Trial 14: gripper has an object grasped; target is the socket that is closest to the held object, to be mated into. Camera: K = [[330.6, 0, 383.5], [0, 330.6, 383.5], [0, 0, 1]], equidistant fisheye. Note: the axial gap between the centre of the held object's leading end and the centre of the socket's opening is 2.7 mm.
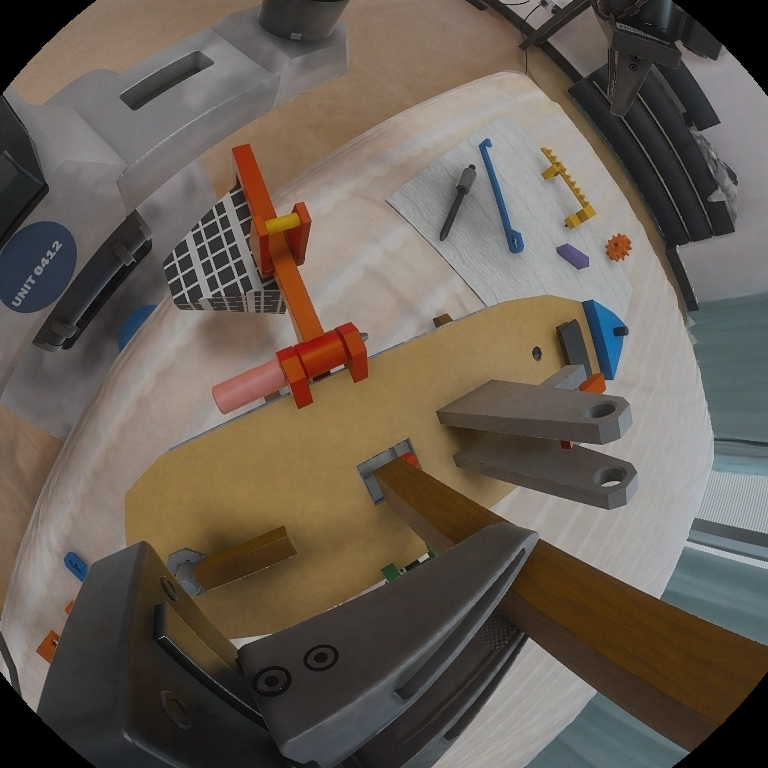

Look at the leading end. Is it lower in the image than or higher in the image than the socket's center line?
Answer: Lower

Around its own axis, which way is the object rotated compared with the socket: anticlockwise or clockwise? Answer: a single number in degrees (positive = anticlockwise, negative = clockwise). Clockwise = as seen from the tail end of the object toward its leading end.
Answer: 1

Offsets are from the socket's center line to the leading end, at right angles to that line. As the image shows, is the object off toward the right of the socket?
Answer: Yes

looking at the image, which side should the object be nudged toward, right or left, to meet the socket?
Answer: left

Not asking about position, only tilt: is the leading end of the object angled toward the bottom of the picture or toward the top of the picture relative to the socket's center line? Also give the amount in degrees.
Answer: 3° up

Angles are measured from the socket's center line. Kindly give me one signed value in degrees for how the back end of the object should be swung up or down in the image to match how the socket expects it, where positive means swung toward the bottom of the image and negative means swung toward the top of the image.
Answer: -3°

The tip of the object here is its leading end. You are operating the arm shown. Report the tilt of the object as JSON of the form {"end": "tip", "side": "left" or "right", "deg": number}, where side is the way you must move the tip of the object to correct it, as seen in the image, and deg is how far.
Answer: {"end": "tip", "side": "left", "deg": 2}

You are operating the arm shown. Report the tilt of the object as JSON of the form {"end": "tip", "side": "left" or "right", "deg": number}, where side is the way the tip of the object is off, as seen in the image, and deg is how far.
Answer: {"end": "tip", "side": "right", "deg": 2}

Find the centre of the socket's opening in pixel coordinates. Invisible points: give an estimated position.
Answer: [392, 472]

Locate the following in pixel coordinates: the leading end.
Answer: [397, 477]

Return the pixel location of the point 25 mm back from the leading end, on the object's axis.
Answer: [418, 493]

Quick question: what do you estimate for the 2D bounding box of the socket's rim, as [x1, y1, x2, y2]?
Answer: [356, 437, 424, 505]

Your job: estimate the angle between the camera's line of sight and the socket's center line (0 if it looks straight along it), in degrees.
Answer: 27

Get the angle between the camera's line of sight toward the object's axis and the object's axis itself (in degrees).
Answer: 29

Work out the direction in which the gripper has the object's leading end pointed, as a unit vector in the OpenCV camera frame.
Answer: [-0.34, -0.04, 0.94]

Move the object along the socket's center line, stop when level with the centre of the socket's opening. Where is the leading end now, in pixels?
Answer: [395, 476]
